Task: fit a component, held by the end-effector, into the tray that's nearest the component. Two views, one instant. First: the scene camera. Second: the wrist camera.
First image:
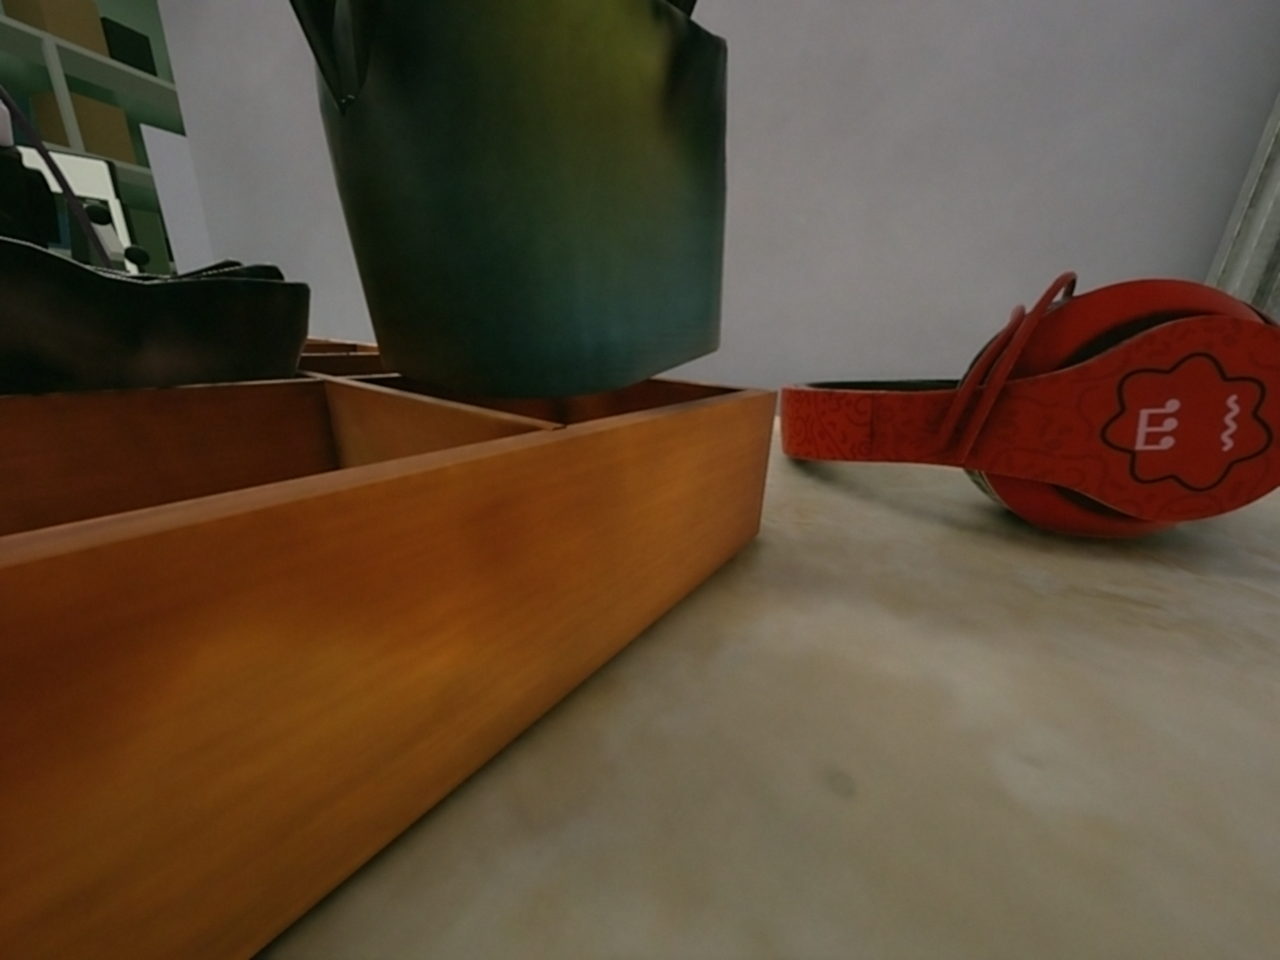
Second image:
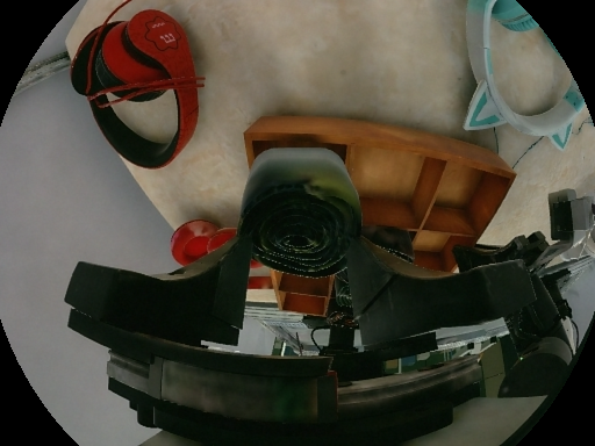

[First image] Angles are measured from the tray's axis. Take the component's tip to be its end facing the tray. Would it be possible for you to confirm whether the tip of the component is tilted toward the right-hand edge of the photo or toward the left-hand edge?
It is tilted toward the right-hand edge.

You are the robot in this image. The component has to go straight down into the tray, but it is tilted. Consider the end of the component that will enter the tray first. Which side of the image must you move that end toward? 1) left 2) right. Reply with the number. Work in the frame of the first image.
1

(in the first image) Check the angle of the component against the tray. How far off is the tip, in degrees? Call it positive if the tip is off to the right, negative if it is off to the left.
+5°

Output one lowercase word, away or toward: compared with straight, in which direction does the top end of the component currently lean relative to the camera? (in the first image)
toward

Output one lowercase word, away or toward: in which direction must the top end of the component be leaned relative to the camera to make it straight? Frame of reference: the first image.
away
